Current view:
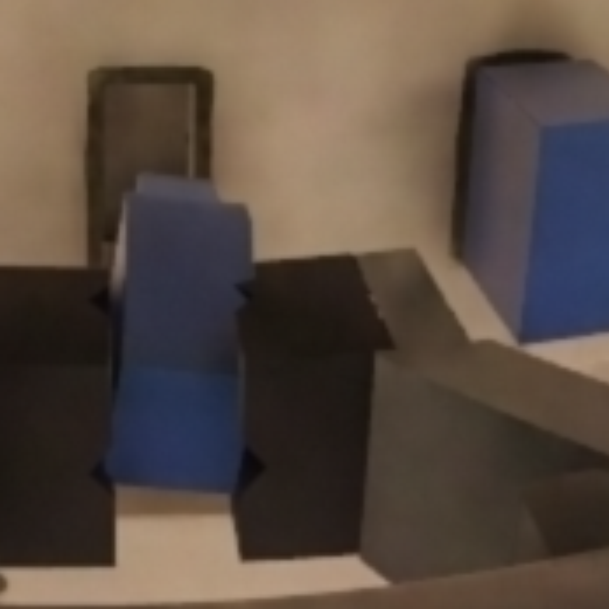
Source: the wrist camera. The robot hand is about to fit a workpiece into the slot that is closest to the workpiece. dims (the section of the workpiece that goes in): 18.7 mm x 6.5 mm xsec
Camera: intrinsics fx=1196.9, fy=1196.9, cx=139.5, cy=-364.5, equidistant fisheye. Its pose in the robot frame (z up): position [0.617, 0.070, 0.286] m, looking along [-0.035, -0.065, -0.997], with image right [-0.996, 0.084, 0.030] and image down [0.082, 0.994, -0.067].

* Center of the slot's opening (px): x=149, y=184
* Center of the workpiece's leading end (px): x=161, y=273
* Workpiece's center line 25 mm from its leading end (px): x=178, y=421
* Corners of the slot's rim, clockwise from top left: x=103, y=82, x=197, y=82, x=192, y=278, x=102, y=278
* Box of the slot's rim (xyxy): [102, 82, 197, 278]
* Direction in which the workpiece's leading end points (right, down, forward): [-0.03, 0.10, 0.99]
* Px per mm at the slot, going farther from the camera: 9.5
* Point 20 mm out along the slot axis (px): x=158, y=277
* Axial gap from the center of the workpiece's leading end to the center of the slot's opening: 0.0117 m
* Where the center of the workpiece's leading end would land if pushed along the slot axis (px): x=155, y=219

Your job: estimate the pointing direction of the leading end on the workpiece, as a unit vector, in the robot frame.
[0.00, 0.03, -1.00]

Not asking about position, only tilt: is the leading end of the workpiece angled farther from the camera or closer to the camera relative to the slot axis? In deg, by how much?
Farther, 2°

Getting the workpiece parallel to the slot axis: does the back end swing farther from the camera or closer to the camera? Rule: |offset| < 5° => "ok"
ok

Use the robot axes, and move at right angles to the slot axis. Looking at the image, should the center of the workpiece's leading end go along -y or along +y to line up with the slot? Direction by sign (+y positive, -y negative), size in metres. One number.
-0.0038

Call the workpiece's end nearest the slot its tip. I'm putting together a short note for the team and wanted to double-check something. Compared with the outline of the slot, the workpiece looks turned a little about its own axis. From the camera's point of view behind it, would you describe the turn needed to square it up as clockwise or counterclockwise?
Counterclockwise

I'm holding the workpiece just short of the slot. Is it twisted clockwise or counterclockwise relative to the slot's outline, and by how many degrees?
Clockwise, 8 degrees.

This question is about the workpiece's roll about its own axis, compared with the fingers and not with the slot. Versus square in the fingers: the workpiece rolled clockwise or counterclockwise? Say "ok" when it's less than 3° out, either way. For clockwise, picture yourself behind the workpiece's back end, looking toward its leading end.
Clockwise

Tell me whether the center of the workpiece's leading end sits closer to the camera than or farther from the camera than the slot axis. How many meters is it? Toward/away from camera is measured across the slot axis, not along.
Farther, 0.0039 m

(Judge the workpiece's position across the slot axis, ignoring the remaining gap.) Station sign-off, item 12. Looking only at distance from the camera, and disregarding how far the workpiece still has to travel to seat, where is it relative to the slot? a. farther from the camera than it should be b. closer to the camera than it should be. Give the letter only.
a

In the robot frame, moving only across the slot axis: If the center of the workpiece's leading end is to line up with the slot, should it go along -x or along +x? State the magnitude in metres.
+x, 0.0003 m

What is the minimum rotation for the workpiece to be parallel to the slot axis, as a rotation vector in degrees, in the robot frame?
[-2, 0, 0]

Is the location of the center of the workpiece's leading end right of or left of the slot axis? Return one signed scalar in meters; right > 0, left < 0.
0.0002

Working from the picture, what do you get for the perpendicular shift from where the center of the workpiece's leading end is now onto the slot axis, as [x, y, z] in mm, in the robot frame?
[0.3, -3.8, 0.0]
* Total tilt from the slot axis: 2°
